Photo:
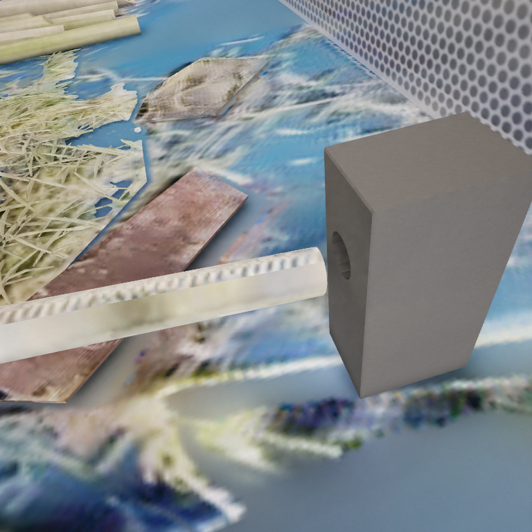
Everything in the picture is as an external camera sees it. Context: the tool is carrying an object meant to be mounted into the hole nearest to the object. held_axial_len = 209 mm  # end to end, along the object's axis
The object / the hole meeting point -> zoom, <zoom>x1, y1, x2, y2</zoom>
<zoom>110, 160, 390, 440</zoom>
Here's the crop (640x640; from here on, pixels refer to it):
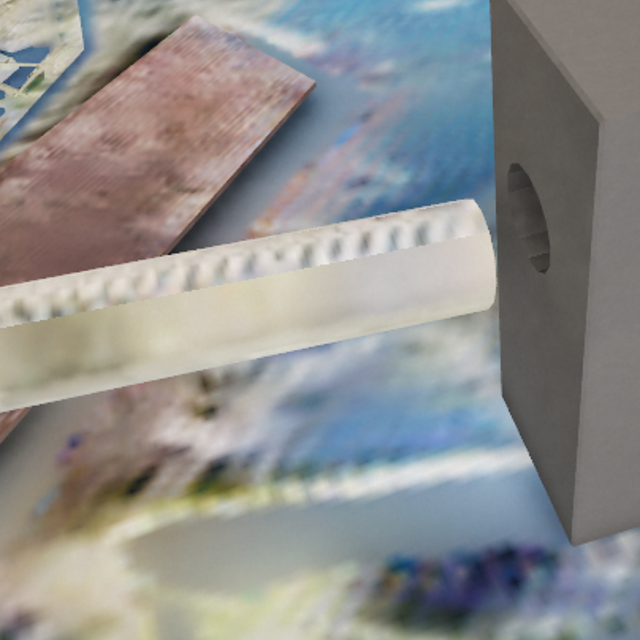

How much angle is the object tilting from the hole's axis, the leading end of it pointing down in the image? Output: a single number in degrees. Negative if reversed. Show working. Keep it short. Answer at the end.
Leading end at (478, 253)
50 mm back along its center line: (168, 315)
If it were straight, that would be at (175, 338)
The difference has a component of 24.3 px up in the image
At about 6.48 px/mm, that's 24.3 / 6.48 = 3.8 mm
Its rear end leans asin(3.8 / 50) = 4° that way, so its leading end points down in the image
So: 4

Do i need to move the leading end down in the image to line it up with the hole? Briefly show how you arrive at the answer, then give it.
Leading end at (478, 253), hole at (528, 218)
Gap along the axis ≈ 10.8 mm
Pushed straight in, it lands at (542, 235)
Its miss has a component of 20.4 px down in the image
Scale that way ≈ 6.06 px/mm
Offset = 20.4 / 6.06 = 3.4 mm
So: no

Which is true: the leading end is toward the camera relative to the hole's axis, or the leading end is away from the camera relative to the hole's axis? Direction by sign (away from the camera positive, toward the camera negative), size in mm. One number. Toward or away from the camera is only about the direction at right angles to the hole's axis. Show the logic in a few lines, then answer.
Leading end at (478, 253), hole at (528, 218)
Gap along the axis ≈ 10.8 mm
Pushed straight in, it lands at (542, 235)
Its miss has a component of 8.7 px toward the camera
Scale that way ≈ 1.68 px/mm
Offset = 8.7 / 1.68 = 5.2 mm
So: -5.2

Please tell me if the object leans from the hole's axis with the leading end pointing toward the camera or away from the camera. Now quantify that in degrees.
5° away

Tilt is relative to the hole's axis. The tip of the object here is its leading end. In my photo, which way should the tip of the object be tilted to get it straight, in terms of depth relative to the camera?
Toward the camera
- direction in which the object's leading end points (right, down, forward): [0.97, -0.19, 0.18]
